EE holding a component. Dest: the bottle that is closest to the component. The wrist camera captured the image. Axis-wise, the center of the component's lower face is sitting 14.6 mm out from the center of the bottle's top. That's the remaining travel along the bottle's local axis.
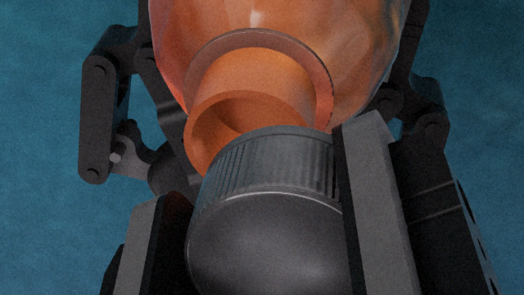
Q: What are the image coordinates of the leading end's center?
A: [289, 200]
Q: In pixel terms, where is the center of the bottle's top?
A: [247, 146]
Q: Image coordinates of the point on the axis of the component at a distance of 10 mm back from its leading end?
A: [284, 238]
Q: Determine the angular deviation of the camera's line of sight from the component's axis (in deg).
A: 37
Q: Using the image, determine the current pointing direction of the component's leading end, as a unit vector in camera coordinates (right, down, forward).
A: [0.11, -0.53, 0.84]
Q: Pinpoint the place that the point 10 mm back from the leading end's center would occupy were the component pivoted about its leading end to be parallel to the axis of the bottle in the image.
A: [284, 241]
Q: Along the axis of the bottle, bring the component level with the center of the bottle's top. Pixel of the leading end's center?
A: [294, 149]
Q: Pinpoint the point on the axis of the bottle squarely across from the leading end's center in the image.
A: [237, 196]
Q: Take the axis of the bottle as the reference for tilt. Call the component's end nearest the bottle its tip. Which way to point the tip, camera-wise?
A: Toward the camera.
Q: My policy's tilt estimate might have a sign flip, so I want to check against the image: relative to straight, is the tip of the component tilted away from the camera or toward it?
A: The tip is tilted away from the camera.
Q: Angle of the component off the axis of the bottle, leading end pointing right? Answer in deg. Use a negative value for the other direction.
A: +1
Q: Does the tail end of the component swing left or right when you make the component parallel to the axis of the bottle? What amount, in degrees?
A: 1° right
